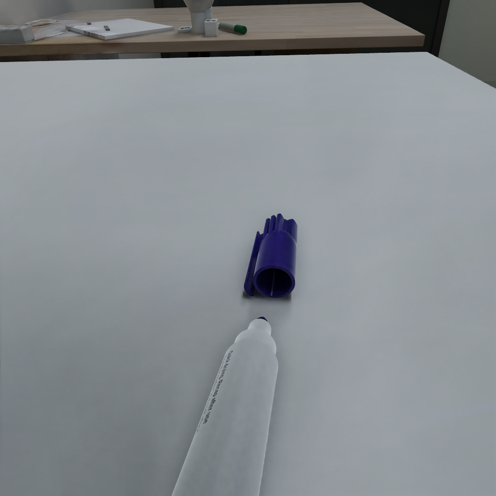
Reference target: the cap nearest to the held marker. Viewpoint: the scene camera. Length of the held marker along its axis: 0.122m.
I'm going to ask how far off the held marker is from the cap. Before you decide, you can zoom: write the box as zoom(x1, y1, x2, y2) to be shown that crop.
zoom(160, 230, 350, 420)
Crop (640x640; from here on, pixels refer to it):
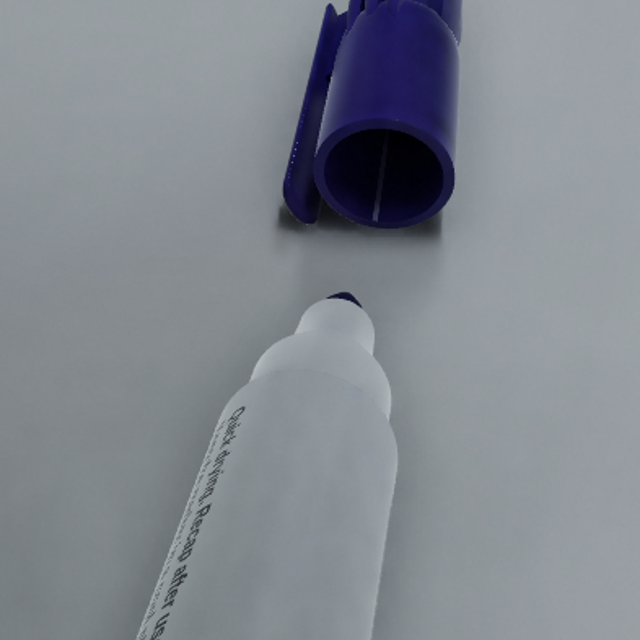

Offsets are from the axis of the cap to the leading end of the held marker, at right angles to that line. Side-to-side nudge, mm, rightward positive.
2 mm

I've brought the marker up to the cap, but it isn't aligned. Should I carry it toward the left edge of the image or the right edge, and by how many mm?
The right edge, 2 mm

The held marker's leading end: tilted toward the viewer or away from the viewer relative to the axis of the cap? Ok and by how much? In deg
18° away

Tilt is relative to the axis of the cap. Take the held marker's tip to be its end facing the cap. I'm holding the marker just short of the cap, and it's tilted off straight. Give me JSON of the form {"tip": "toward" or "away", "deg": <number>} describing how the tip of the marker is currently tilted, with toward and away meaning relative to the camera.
{"tip": "away", "deg": 18}

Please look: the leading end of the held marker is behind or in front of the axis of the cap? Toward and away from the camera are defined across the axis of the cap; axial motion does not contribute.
Behind
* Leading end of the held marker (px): [345, 298]
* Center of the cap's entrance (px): [383, 176]
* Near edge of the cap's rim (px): [390, 129]
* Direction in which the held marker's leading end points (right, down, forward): [0.15, -0.28, 0.95]
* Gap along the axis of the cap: 19 mm
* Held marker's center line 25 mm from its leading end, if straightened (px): [315, 503]
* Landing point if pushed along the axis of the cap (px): [363, 179]
